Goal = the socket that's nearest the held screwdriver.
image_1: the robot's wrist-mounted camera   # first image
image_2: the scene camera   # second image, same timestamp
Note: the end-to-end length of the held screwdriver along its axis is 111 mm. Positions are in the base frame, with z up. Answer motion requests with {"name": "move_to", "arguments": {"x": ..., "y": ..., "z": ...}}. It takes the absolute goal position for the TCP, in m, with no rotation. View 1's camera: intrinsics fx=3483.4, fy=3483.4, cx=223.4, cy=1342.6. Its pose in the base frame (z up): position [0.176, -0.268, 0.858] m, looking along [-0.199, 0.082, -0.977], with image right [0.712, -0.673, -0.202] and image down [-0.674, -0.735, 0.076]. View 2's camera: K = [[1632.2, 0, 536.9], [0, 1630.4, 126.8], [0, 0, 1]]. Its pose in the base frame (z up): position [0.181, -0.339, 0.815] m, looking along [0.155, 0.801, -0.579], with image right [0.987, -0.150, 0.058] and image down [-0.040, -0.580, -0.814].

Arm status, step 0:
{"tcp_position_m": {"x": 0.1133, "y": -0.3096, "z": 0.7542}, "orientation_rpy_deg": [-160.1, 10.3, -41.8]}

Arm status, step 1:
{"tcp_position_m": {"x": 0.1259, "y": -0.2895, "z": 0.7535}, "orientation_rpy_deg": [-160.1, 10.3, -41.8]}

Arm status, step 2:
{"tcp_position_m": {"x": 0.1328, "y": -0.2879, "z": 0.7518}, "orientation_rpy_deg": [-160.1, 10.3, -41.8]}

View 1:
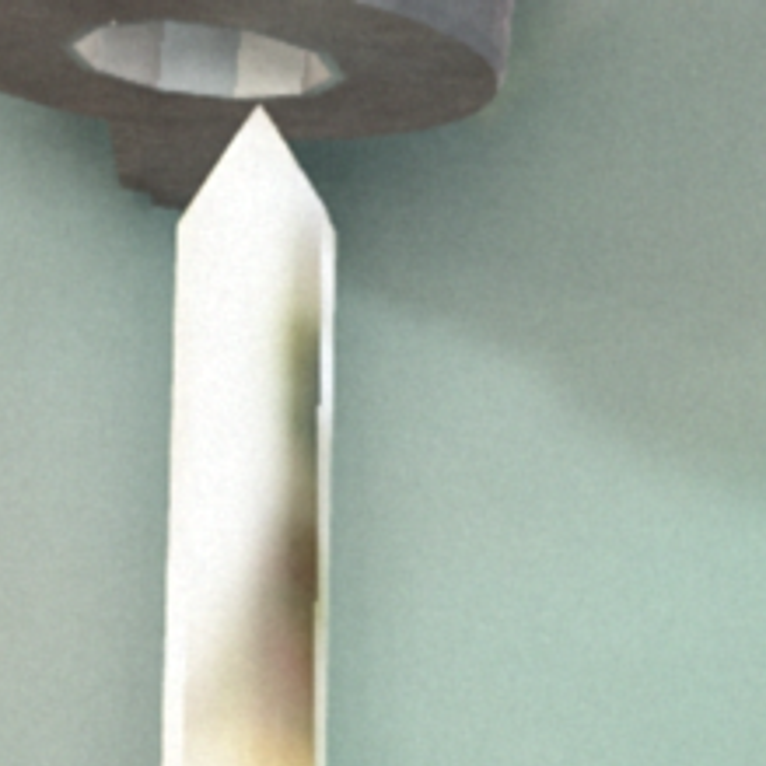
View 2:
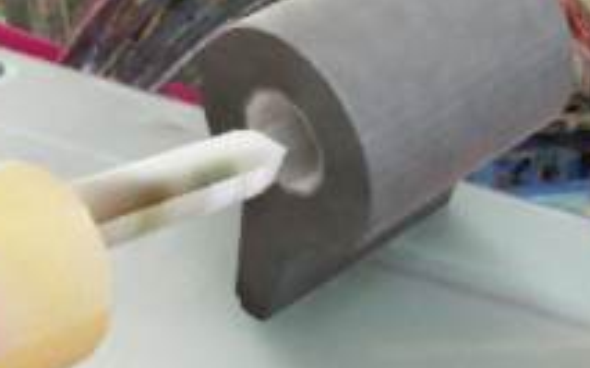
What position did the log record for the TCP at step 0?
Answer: {"x": 0.1133, "y": -0.3096, "z": 0.7542}

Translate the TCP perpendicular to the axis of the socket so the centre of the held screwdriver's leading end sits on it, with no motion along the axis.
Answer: {"name": "move_to", "arguments": {"x": 0.1311, "y": -0.2859, "z": 0.7501}}

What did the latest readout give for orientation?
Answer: [-160.1, 10.3, -41.8]
